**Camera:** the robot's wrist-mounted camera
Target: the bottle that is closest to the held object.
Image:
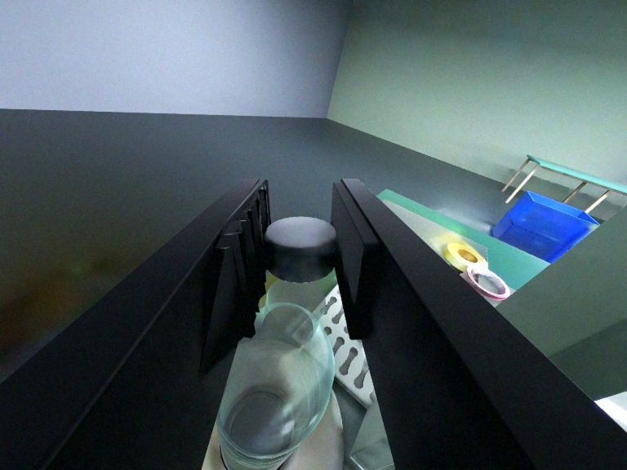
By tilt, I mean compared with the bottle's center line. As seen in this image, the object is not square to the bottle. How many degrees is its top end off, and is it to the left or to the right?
13 degrees, to the left
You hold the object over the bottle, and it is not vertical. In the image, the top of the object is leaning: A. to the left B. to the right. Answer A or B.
A
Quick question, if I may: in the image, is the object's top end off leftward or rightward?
It is off 13° leftward.
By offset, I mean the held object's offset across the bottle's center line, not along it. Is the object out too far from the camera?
Yes
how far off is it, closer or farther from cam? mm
farther, 8.5 mm
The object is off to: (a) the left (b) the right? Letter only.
a
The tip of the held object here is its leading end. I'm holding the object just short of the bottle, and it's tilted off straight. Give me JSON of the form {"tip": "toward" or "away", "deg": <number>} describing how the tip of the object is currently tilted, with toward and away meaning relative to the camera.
{"tip": "toward", "deg": 9}
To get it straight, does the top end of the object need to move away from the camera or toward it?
Toward
